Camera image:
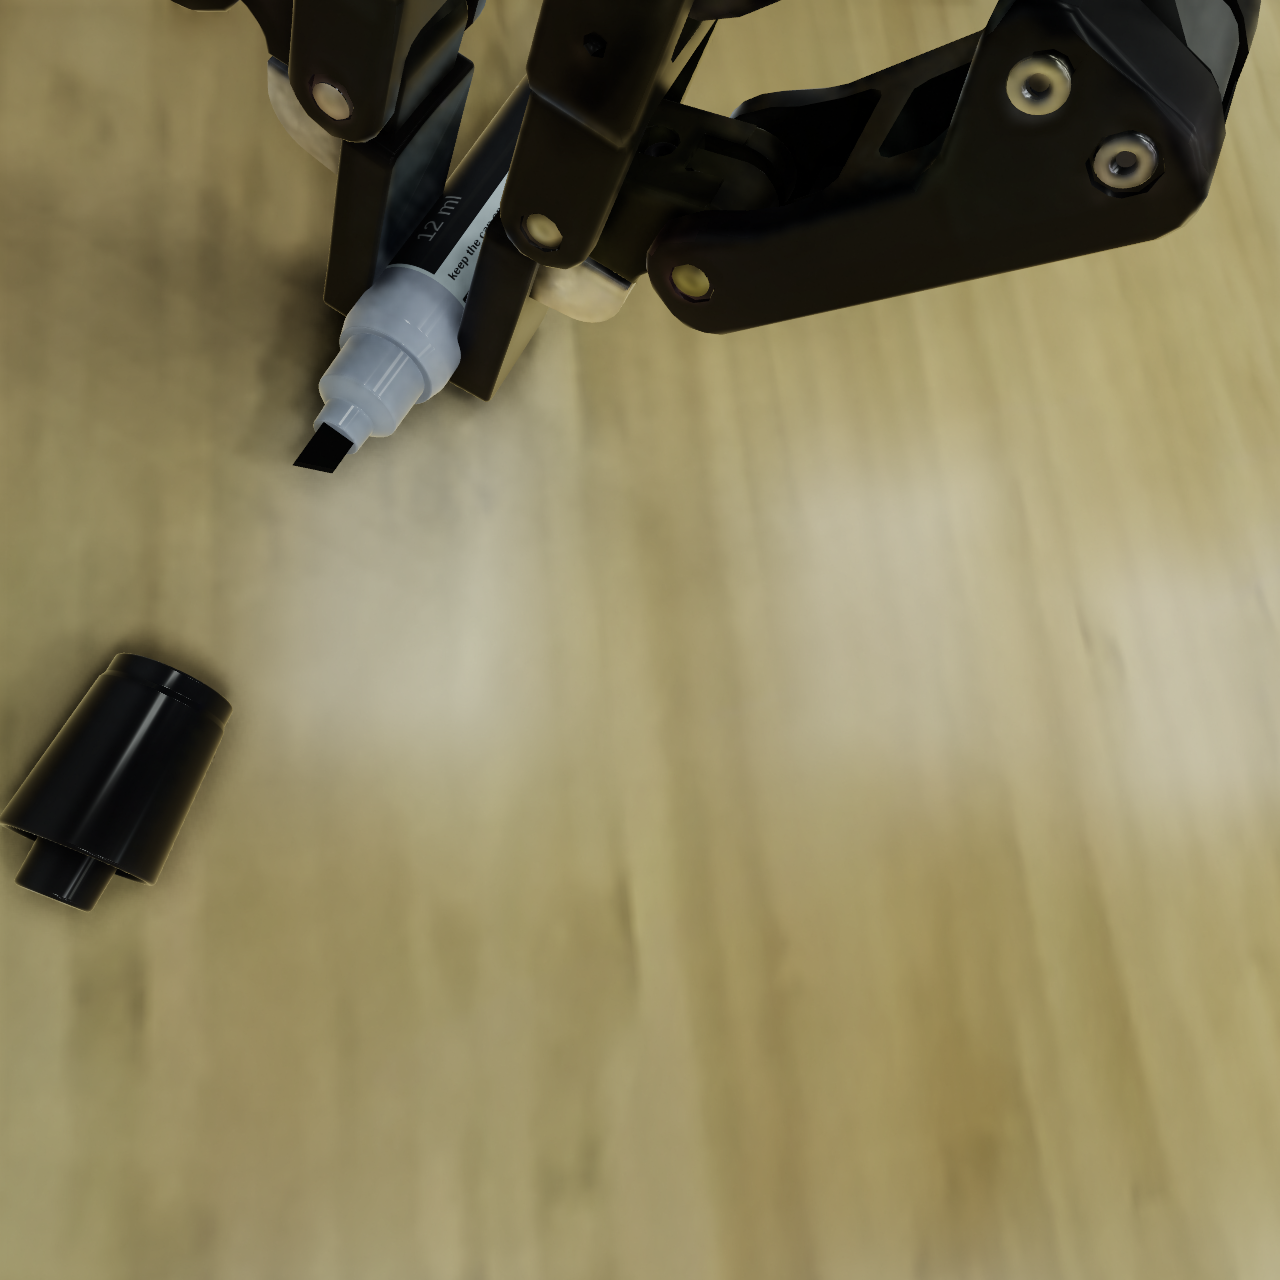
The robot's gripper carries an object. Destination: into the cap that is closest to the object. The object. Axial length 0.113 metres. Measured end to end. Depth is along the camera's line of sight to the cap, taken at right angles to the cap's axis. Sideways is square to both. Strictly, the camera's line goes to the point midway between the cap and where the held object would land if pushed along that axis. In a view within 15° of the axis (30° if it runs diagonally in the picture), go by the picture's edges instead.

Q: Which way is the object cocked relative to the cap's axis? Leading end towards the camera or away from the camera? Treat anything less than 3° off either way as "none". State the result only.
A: none
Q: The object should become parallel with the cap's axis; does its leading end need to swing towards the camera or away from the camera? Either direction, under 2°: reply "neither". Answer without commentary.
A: neither
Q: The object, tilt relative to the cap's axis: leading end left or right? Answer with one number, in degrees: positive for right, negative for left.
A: -5
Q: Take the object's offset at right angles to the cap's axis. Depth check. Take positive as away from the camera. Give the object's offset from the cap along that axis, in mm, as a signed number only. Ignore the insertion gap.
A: -2.5
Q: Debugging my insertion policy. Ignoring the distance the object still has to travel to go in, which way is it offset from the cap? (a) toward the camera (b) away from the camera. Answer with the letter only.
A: a
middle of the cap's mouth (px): [175, 682]
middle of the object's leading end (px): [303, 469]
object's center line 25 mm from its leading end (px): [394, 342]
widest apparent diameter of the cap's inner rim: 111 px
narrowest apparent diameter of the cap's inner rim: 22 px
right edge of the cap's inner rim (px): [225, 706]
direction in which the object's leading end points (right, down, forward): [-0.39, 0.81, -0.44]
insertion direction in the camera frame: [-0.33, 0.86, -0.40]
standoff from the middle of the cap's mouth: 32.6 mm
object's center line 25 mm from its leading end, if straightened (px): [382, 331]
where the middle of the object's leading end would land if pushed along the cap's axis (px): [182, 681]
